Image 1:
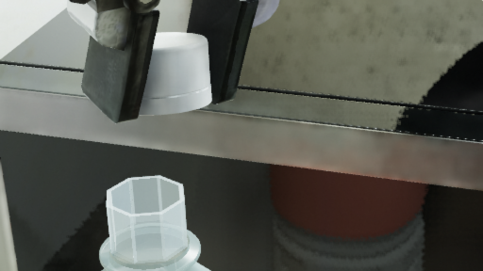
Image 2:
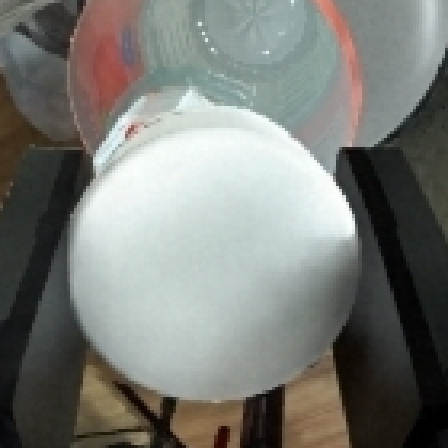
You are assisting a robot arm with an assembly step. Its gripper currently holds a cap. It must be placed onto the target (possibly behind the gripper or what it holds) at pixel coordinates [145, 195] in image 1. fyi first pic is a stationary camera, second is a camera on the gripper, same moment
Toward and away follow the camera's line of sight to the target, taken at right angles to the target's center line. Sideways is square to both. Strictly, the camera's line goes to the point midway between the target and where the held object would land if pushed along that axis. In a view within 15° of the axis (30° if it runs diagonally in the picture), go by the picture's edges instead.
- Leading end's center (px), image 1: (161, 103)
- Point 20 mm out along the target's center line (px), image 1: (140, 138)
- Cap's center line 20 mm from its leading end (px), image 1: (157, 40)
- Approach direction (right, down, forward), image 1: [0.03, 0.89, 0.46]
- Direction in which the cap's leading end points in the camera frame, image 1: [0.05, 0.97, 0.25]
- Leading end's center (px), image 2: (209, 222)
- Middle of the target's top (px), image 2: (161, 178)
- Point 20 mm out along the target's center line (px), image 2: (133, 227)
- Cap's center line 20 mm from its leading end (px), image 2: (211, 277)
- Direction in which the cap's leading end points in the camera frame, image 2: [0.04, -0.09, 0.99]
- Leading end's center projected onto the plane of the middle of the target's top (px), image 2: (228, 157)
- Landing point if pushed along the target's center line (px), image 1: (167, 176)
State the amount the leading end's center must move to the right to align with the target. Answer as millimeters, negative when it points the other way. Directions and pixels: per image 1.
-7.2
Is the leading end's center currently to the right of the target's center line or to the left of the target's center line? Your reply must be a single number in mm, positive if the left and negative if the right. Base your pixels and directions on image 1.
-7.2
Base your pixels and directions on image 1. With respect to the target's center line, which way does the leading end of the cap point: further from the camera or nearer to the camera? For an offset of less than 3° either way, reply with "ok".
Nearer
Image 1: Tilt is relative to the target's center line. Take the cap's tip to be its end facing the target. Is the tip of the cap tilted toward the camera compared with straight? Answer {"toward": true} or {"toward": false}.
{"toward": true}
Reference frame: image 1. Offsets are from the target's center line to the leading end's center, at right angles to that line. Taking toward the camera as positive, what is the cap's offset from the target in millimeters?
-10.5 mm
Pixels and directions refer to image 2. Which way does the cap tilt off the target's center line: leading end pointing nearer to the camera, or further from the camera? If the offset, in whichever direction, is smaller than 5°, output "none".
Further
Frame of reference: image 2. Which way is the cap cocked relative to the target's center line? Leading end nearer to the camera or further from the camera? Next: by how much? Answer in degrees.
Further, 12°
